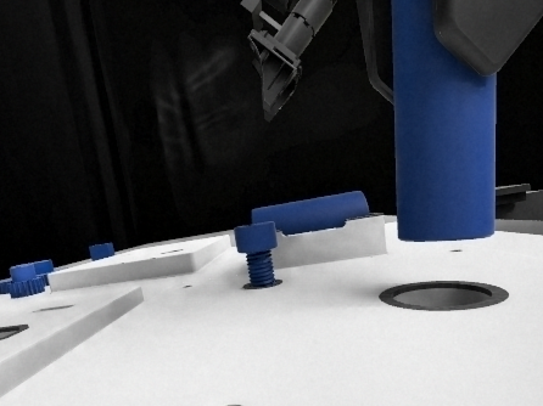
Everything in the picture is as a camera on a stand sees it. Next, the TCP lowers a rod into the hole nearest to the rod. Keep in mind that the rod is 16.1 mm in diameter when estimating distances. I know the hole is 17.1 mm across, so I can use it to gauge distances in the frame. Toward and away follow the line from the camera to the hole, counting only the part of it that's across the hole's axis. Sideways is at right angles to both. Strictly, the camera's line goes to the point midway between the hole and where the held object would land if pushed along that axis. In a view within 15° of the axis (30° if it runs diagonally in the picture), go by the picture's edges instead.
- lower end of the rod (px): (442, 238)
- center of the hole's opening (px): (438, 293)
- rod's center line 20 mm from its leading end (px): (441, 135)
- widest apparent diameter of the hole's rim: 101 px
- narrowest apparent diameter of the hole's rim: 23 px
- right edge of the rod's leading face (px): (494, 235)
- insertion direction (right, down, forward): [0.17, 0.98, 0.13]
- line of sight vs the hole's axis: 74°
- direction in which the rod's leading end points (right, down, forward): [0.09, 0.99, 0.12]
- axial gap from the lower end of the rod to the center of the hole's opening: 11.0 mm
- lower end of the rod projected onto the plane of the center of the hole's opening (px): (447, 291)
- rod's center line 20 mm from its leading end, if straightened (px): (434, 135)
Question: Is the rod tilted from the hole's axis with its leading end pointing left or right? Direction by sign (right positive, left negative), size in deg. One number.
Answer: -3
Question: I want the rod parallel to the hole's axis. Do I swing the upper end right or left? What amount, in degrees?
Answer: 3° left
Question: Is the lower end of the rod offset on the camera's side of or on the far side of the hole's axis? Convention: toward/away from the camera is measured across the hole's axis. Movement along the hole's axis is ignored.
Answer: far side
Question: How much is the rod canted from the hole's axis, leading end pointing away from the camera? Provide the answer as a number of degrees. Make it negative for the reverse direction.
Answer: -3
